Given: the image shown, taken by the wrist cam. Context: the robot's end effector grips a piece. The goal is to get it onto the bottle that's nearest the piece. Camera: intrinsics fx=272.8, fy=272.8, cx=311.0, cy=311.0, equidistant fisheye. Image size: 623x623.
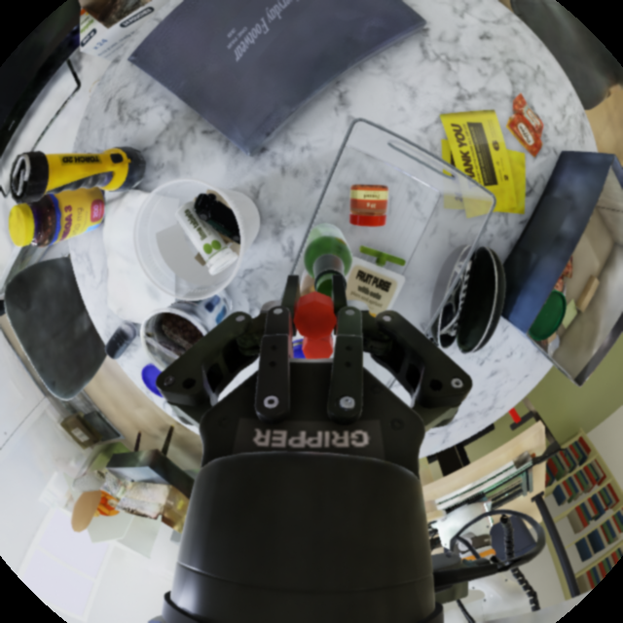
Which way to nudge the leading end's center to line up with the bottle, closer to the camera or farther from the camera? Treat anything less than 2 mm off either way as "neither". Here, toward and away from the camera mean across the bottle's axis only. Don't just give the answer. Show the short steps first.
Leading end at (315, 311), bottle at (331, 292)
Gap along the axis ≈ 31.7 mm
Pushed straight on, it lands at (316, 291)
Its miss has a component of 1.7 px closer to the camera
Scale that way ≈ 1.34 px/mm
Offset = 1.7 / 1.34 = 1.3 mm
So: neither
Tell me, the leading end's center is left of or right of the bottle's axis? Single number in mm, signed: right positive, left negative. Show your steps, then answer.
Leading end at (315, 311), bottle at (331, 292)
Gap along the axis ≈ 31.7 mm
Pushed straight on, it lands at (316, 291)
Its miss has a component of 15.1 px left
Scale that way ≈ 1.44 px/mm
Offset = 15.1 / 1.44 = 10.5 mm
So: -10.5
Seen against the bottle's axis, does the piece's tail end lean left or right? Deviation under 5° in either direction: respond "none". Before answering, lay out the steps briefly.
Leading end at (315, 311)
10 mm back along its center line: (315, 318)
If it were straight, that would be at (315, 319)
The difference has a component of 0.0 px left
At about 1.8 px/mm, that's 0.0 / 1.8 = 0.0 mm
Its tail end leans asin(0.0 / 10) = 0° that way
So: none
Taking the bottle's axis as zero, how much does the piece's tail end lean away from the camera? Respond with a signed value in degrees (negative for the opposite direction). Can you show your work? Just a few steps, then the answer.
If it were straight, the piece would be seen about 26° from end-on
It's seen about 23° from end-on
Its tail end leans 26 - 23 = 3° closer to the camera, so its leading end points farther from the camera
So: -3
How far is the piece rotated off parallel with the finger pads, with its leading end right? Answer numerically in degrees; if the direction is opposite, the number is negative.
0
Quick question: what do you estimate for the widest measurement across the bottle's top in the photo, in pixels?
29
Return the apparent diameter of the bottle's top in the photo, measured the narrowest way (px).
26
